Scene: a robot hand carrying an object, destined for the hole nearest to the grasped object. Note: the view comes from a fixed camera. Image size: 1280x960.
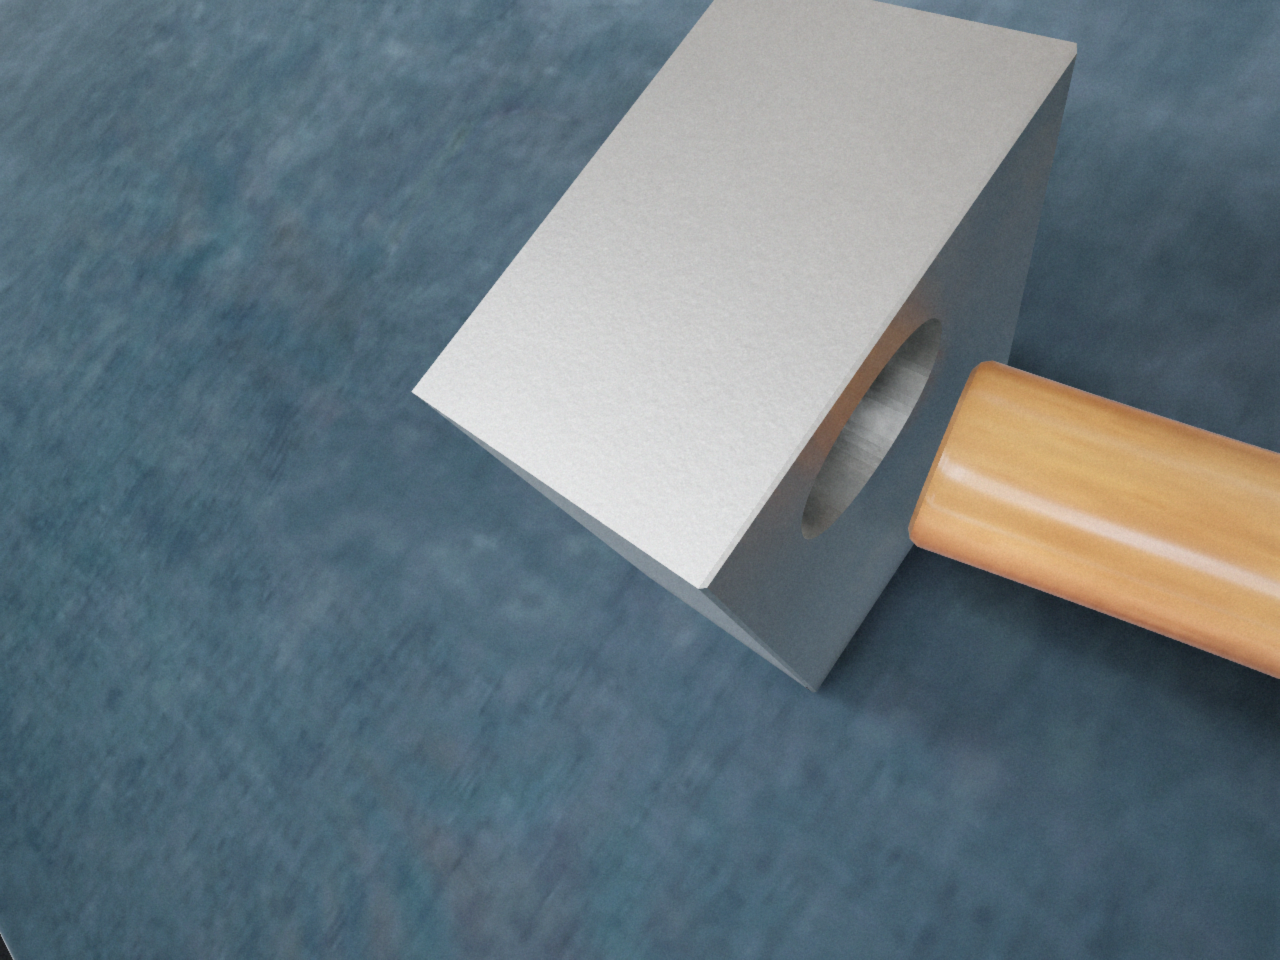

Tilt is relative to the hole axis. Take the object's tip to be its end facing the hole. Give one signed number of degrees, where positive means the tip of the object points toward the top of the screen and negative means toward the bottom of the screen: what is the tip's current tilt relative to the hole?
-8
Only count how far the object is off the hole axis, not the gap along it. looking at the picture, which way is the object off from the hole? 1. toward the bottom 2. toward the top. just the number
2
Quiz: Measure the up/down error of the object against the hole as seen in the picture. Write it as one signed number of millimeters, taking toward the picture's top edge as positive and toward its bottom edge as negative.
+1.9 mm
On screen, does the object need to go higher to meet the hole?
No
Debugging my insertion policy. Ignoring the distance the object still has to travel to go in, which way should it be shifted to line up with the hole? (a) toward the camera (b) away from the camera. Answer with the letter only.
a
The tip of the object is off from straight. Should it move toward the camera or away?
away
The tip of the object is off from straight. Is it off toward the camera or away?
toward
